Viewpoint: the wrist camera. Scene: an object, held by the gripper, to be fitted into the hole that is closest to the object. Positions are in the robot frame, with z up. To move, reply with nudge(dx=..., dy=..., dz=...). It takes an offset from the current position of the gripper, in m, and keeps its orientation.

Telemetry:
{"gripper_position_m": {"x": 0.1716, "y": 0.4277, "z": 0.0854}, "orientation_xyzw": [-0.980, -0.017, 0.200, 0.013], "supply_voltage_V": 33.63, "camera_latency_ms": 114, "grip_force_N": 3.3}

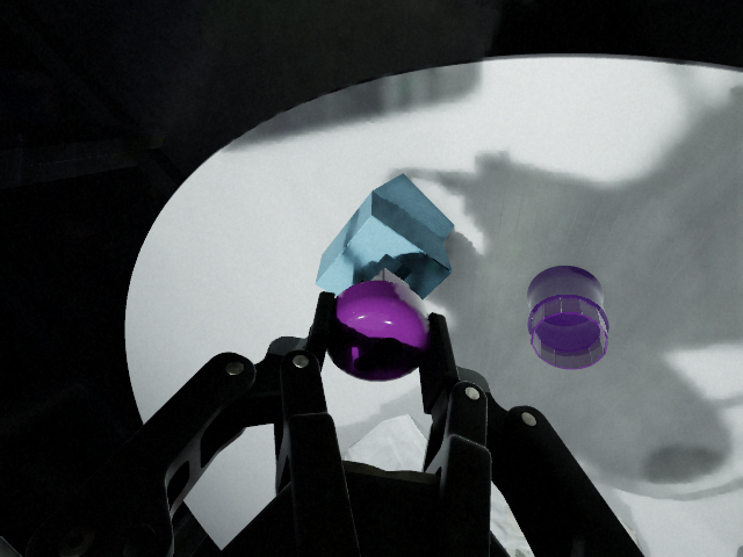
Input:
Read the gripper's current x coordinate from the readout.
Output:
0.1716 m
